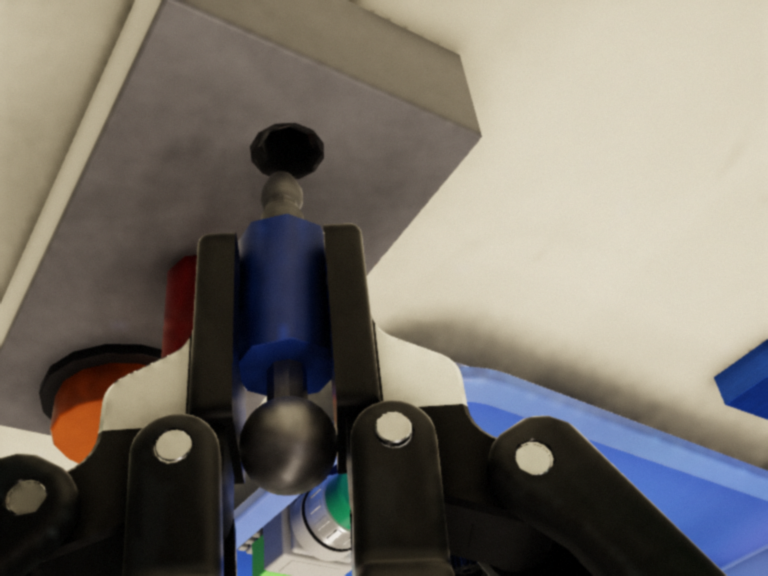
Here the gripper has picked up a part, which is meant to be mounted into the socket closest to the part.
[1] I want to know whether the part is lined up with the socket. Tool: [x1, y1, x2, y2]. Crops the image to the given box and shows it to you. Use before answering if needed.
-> [140, 70, 370, 300]
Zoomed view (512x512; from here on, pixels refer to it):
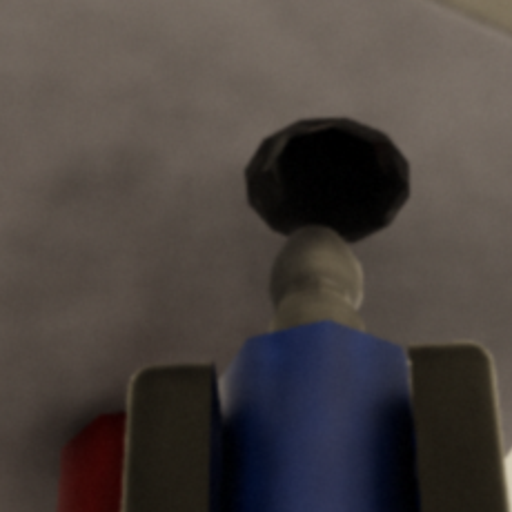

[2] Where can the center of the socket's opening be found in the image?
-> (328, 183)

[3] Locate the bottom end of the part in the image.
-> (314, 244)

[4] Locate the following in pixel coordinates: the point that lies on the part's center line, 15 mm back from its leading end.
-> (317, 366)

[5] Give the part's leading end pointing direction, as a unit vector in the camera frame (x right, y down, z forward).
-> [-0.09, -0.75, 0.65]

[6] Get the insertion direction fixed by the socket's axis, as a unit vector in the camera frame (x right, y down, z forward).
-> [-0.10, -0.75, 0.66]

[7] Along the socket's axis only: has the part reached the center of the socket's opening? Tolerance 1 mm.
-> No

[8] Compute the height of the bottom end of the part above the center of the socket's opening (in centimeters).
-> 1.1

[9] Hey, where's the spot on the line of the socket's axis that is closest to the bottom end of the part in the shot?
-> (332, 264)

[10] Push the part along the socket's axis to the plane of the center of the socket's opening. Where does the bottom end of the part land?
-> (311, 163)

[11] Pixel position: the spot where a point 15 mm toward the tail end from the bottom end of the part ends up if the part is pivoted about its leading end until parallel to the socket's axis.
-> (319, 365)

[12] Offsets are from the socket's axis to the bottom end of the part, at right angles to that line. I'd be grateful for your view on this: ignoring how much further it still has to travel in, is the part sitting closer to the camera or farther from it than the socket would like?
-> closer

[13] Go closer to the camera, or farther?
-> Farther.

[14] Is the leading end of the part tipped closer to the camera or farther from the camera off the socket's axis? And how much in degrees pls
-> 0°

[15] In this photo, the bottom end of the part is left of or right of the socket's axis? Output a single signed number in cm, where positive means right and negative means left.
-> -0.1

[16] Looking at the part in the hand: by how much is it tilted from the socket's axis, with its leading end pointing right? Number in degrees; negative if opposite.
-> 1
